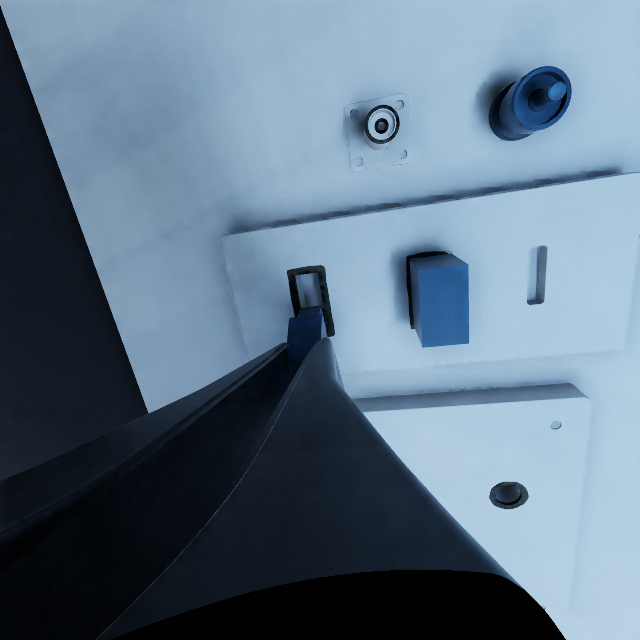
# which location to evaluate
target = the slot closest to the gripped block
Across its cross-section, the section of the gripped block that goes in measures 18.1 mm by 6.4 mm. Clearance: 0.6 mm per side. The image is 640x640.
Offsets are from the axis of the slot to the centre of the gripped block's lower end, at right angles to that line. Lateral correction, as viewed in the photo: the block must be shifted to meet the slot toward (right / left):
Left
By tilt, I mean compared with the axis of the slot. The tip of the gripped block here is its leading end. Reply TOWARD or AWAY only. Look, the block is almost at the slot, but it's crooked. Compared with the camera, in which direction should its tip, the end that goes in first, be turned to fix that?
AWAY
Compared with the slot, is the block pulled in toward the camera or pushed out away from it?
Pushed out
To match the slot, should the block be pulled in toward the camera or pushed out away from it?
Pulled in
